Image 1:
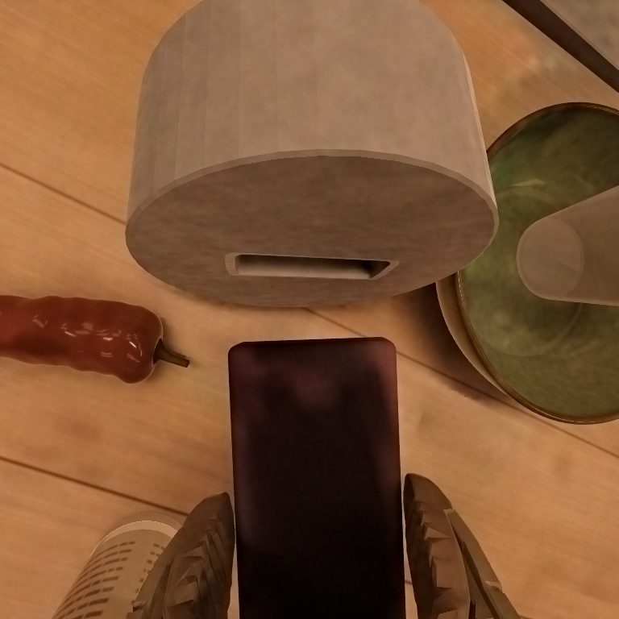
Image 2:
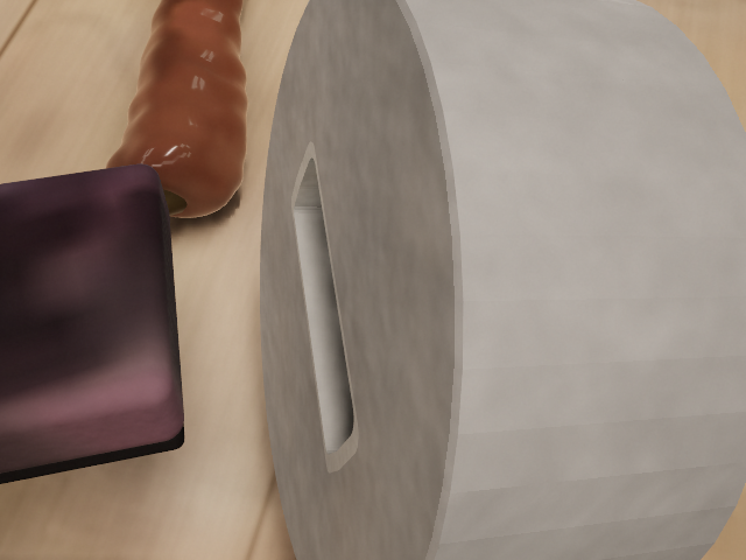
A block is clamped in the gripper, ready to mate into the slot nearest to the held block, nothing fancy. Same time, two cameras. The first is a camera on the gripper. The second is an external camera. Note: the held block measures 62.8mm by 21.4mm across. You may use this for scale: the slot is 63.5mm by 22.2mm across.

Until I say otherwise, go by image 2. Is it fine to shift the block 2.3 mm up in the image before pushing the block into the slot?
Not yet. That move goes the wrong way. Swing the block's back end 9° up in the image and 11° toward the camera, pivoting on its leading end. Turn it 15° clockwise, as seen from its back end. Shift the block 2.3 mm down in the image. Then slide it straight in.
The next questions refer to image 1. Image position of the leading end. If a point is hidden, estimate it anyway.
(311, 340)
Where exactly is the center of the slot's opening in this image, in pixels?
(312, 268)
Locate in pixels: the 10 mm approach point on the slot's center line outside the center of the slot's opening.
(313, 290)
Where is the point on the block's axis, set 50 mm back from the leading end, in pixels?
(316, 465)
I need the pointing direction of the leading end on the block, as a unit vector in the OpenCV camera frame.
[-0.04, -1.00, -0.01]
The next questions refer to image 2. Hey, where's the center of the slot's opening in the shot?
(320, 301)
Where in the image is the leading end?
(173, 292)
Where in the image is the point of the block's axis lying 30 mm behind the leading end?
(18, 319)
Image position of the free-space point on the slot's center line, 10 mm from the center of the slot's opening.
(274, 302)
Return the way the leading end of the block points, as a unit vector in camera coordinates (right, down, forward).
[0.98, -0.17, 0.14]
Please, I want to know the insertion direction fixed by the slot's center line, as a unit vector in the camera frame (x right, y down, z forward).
[0.94, -0.01, 0.33]
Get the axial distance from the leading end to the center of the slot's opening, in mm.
30.7 mm
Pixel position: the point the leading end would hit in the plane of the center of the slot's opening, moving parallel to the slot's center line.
(320, 291)
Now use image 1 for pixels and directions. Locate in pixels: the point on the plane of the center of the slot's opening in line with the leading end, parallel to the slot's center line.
(308, 267)
